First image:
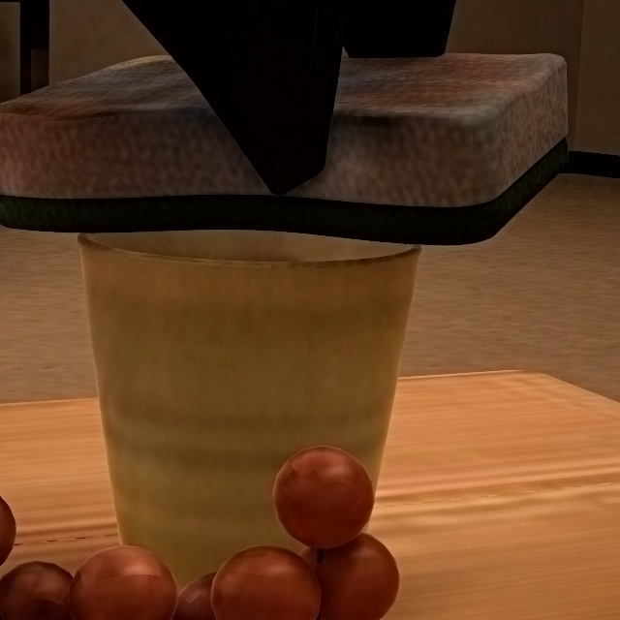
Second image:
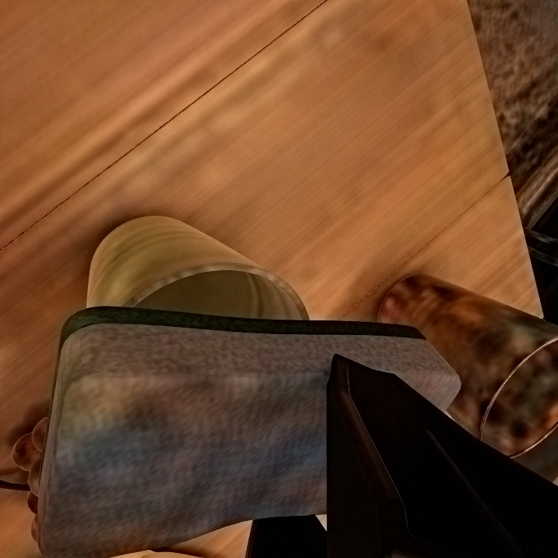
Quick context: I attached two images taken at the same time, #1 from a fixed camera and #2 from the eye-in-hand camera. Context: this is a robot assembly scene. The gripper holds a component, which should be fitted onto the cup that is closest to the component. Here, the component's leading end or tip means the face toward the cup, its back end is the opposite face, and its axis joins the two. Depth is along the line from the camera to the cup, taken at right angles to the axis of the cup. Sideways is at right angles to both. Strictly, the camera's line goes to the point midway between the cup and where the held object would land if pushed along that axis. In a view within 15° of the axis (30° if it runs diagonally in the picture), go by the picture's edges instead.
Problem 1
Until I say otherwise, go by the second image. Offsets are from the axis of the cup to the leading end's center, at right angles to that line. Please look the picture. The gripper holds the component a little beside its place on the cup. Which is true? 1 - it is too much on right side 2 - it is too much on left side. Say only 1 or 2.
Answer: 1
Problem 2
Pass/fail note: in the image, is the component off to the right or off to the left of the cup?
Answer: Off to the right
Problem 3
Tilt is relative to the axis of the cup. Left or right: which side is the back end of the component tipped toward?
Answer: Left
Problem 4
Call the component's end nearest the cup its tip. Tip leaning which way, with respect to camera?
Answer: Toward the camera.
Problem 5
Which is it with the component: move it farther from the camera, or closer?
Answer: Move it closer to the camera, 8.7 mm.
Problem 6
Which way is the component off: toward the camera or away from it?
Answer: Away from the camera, 8.7 mm.
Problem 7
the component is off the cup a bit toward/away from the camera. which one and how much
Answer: away, 8.7 mm
